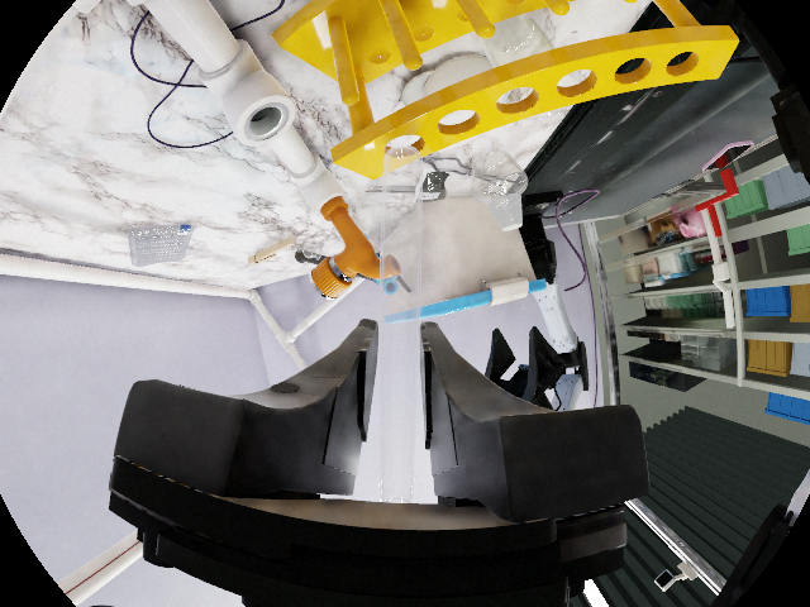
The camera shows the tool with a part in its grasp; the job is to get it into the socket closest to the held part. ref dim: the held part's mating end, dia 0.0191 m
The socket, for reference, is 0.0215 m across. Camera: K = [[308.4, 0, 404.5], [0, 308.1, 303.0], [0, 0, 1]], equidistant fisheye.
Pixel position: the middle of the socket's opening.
(404, 146)

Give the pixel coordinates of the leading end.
(403, 145)

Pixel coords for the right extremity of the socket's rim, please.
(425, 142)

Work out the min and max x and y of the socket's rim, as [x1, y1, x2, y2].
[384, 135, 424, 157]

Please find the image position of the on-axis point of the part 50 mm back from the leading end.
(401, 242)

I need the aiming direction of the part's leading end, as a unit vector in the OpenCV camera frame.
[0.02, -1.00, -0.07]

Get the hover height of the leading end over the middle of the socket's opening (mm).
5 mm

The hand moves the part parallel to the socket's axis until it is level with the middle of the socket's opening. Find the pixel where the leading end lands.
(401, 138)

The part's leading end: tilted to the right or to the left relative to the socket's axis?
right

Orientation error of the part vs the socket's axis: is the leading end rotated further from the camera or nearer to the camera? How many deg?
nearer, 5 degrees

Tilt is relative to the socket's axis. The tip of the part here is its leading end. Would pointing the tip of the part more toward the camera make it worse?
Yes

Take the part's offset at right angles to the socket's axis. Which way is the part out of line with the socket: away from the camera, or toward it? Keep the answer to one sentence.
It is out of line toward the camera.
